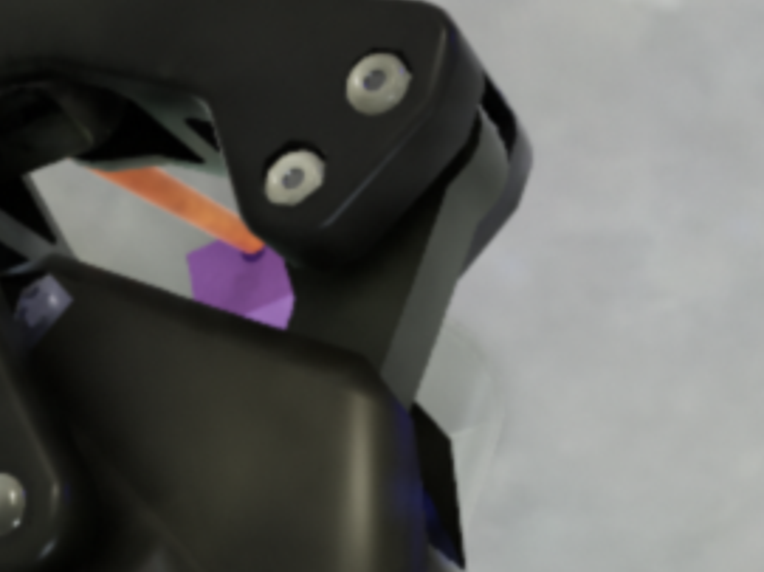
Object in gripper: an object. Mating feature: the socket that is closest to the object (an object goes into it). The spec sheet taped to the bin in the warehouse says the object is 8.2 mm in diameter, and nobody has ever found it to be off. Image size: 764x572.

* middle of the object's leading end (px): (251, 239)
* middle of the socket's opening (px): (253, 248)
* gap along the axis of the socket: 11 mm
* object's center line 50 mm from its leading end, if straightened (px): (146, 177)
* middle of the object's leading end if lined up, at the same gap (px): (233, 237)
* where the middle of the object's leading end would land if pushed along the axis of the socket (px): (271, 251)
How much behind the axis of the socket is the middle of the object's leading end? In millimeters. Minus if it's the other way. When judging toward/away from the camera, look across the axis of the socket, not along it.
-6
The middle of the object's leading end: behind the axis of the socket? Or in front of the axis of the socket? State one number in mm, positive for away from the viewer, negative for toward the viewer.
-6
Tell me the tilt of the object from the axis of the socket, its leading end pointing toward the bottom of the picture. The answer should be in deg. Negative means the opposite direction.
-1
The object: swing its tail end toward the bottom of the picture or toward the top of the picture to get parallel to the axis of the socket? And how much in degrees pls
up, 1°
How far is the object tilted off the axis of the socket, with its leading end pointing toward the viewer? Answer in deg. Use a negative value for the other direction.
-16
